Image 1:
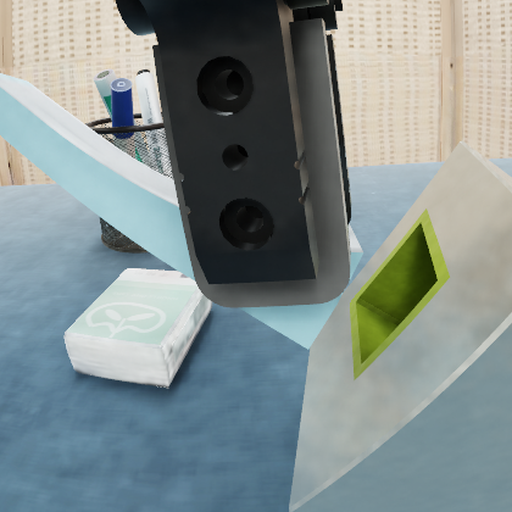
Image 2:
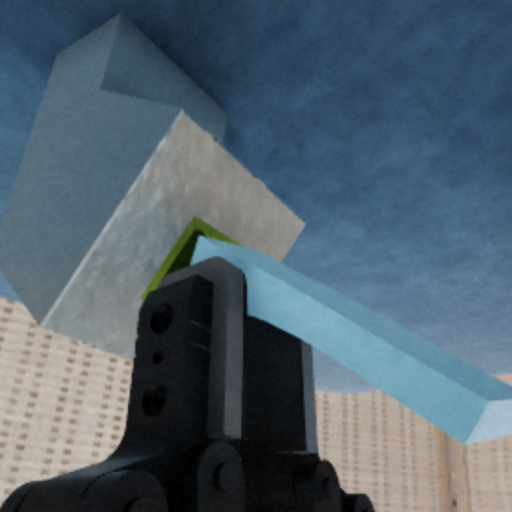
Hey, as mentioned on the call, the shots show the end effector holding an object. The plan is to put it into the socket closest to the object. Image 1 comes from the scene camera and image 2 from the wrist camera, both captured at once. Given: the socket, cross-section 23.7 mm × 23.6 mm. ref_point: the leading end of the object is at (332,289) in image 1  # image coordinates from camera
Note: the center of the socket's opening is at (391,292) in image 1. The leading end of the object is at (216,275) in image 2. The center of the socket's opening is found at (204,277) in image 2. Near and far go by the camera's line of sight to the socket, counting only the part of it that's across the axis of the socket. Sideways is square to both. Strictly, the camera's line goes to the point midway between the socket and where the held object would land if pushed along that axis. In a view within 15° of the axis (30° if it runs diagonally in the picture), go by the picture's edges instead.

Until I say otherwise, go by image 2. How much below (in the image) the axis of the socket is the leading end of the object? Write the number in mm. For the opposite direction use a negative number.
-2.3
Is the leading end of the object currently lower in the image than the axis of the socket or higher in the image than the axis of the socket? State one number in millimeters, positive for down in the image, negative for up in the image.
-2.3
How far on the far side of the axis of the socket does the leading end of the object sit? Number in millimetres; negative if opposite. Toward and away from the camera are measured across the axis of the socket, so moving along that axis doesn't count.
-6.5
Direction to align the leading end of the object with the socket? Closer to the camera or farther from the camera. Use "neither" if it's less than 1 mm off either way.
Farther
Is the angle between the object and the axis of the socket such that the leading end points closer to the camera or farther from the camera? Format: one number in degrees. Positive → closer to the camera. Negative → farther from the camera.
1
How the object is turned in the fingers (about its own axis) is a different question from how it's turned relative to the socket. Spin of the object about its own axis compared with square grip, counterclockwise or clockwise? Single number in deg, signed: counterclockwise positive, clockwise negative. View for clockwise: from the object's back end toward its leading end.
11
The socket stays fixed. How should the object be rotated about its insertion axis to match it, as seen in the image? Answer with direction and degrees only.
clockwise 14 degrees
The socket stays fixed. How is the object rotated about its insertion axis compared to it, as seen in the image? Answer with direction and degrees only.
counterclockwise 14 degrees
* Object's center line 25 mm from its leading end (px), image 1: (209,215)
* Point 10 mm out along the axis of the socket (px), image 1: (348,267)
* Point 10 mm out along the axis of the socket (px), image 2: (224,290)
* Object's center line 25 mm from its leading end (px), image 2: (279,312)
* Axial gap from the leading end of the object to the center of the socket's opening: 11.8 mm
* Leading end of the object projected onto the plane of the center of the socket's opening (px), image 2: (193,260)
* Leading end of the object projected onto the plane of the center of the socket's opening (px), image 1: (385,319)
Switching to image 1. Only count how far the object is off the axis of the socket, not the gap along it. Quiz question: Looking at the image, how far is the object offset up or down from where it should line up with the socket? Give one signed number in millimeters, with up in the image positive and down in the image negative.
-5.0 mm
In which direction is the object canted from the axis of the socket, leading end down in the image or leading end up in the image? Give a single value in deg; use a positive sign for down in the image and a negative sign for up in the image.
-1
